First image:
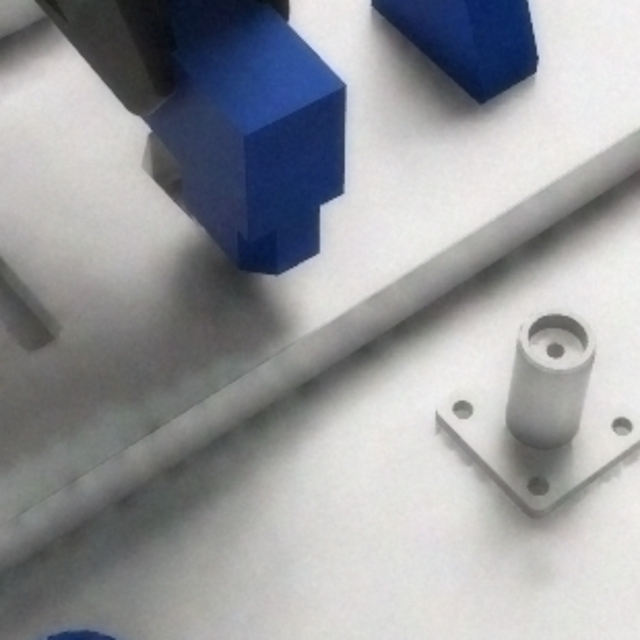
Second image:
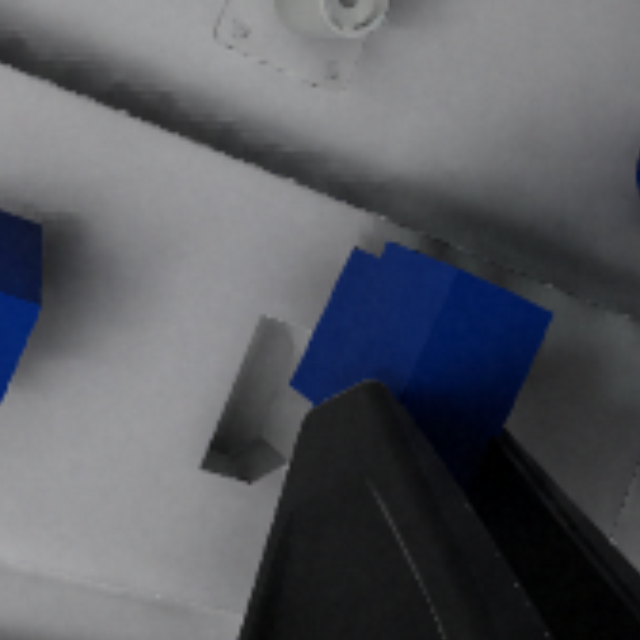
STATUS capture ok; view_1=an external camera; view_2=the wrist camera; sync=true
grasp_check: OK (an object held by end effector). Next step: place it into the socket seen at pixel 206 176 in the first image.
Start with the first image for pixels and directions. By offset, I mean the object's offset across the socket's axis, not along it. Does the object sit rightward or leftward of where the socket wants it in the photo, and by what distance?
Rightward, 4 mm
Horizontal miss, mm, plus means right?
4 mm
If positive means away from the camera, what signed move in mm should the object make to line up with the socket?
+12 mm
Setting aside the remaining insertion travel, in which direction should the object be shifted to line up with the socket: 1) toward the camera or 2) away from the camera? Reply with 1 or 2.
2
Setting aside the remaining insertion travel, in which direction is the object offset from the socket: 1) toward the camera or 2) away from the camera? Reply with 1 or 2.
1
